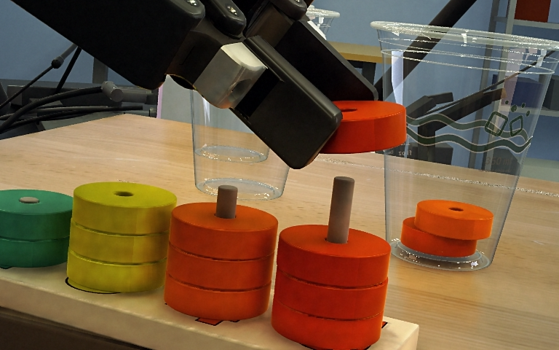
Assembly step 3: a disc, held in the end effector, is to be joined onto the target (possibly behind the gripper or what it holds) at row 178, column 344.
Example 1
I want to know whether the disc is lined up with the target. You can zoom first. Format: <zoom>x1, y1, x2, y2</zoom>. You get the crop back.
<zoom>240, 20, 450, 230</zoom>
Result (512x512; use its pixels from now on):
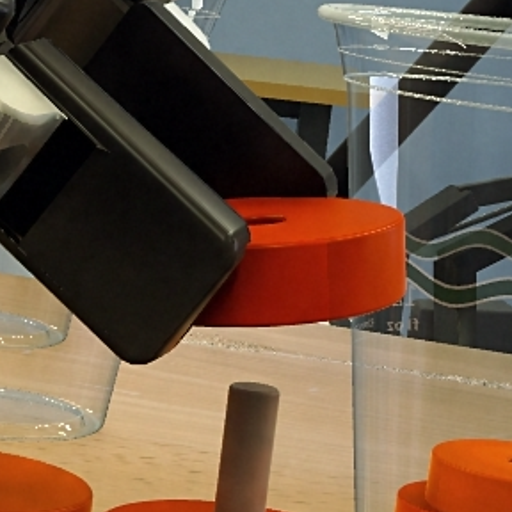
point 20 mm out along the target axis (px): (273, 237)
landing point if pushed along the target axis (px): (248, 397)
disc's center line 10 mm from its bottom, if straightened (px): (270, 220)
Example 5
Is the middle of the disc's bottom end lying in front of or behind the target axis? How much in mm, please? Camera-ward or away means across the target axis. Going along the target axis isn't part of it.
in front, 7.8 mm
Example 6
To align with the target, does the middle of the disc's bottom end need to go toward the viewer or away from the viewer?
away
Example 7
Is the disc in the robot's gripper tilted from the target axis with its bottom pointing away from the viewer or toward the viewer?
away
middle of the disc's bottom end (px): (260, 298)
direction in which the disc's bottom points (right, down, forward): [0.05, 0.97, 0.23]
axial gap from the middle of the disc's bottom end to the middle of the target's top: 13.0 mm
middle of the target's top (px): (255, 386)
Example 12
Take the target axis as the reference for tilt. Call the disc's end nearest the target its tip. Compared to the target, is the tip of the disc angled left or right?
Right.
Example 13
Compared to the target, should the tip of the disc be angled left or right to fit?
Left.
